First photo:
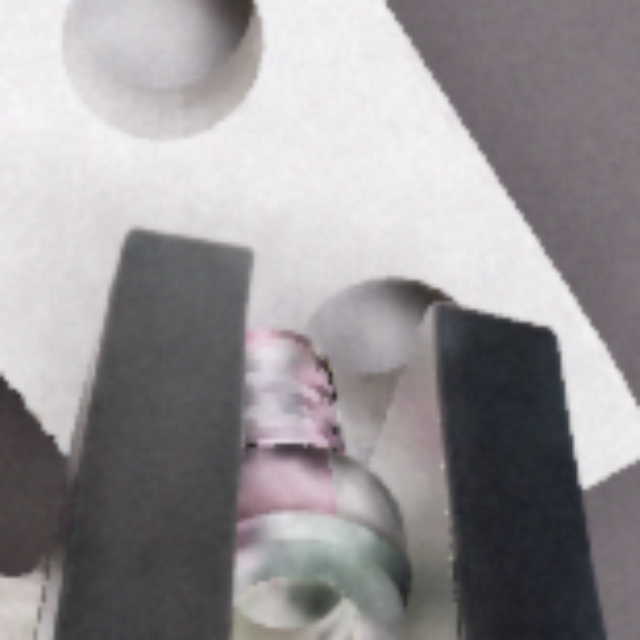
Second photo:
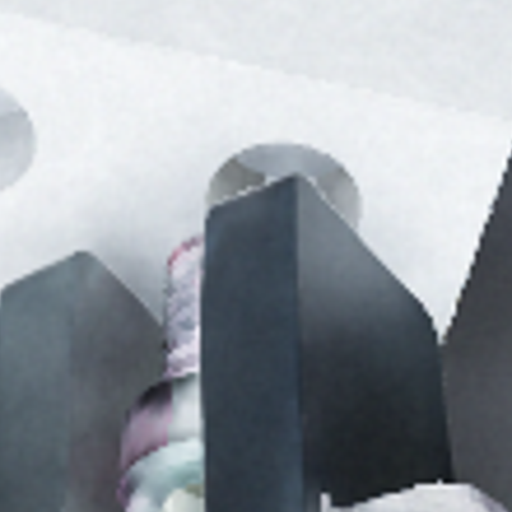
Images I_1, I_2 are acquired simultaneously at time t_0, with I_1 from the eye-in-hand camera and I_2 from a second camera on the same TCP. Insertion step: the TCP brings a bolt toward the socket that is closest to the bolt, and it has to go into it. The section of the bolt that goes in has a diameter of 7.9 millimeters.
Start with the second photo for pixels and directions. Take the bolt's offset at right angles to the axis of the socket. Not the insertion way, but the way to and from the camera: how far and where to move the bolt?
5.9 mm closer to the camera

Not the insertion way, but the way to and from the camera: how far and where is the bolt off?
5.9 mm too far from the camera

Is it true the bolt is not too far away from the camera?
No

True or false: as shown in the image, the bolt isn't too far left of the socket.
False
